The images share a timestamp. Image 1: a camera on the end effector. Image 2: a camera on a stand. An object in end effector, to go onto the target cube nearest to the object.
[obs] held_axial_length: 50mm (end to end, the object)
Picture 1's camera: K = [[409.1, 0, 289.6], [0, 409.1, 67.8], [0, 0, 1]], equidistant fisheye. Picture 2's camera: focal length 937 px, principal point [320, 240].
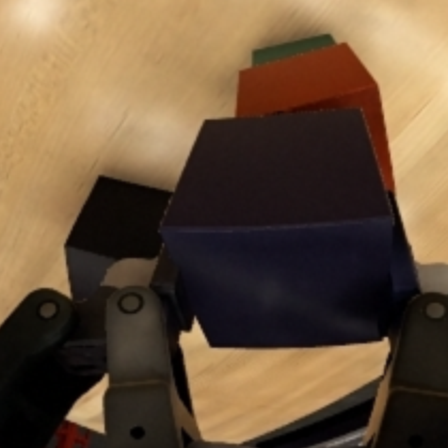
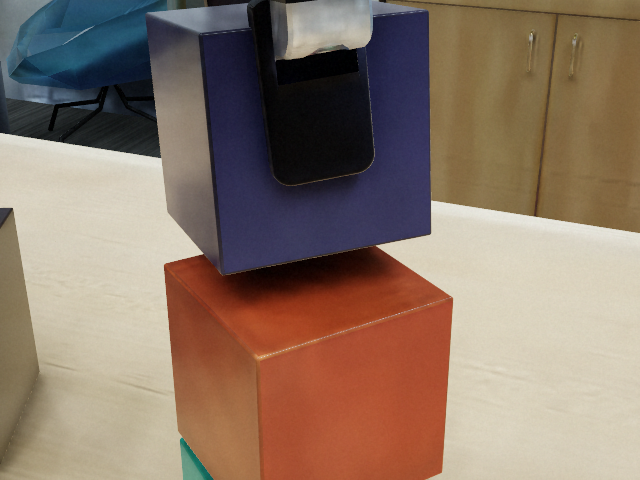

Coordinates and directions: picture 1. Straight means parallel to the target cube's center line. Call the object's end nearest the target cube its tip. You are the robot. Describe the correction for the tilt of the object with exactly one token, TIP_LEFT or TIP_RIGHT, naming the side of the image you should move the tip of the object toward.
TIP_LEFT
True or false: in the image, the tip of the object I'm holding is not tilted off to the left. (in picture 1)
True
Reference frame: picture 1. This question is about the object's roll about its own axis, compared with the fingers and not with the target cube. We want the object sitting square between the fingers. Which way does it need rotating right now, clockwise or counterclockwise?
It needs rotating clockwise, by 5.6°.
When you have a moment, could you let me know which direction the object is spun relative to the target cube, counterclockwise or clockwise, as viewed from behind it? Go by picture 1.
Clockwise
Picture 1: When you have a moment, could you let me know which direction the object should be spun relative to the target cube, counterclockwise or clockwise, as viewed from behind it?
Counterclockwise
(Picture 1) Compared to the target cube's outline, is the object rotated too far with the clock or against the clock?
with
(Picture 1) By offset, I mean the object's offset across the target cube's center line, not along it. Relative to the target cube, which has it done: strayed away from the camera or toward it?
toward
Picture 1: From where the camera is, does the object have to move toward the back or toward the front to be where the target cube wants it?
back
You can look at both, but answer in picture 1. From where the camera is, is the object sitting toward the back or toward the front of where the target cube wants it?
front
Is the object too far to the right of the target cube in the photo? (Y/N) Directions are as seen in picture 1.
N
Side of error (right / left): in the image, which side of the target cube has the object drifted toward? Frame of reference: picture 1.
Left
